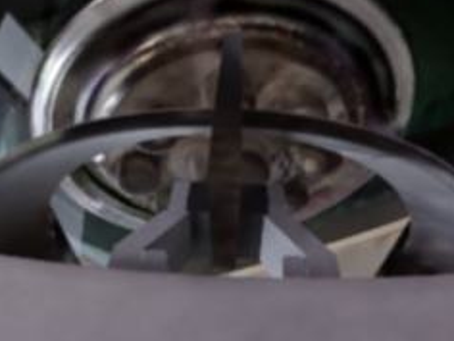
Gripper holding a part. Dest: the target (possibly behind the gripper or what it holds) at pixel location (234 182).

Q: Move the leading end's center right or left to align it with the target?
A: right

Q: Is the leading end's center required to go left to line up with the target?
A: no

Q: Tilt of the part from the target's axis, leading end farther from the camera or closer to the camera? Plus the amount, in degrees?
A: 1 degree farther

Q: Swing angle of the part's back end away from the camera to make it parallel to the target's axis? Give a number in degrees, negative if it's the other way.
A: 1

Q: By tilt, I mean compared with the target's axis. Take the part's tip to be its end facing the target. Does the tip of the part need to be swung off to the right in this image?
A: No.

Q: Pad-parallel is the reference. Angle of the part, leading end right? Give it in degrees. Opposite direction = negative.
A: 0

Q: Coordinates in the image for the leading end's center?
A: x=229, y=217

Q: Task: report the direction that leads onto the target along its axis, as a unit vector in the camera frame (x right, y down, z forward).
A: [-0.09, -0.78, 0.63]

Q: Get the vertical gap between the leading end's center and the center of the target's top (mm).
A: 22

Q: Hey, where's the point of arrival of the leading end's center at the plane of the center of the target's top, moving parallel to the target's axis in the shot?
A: x=225, y=183
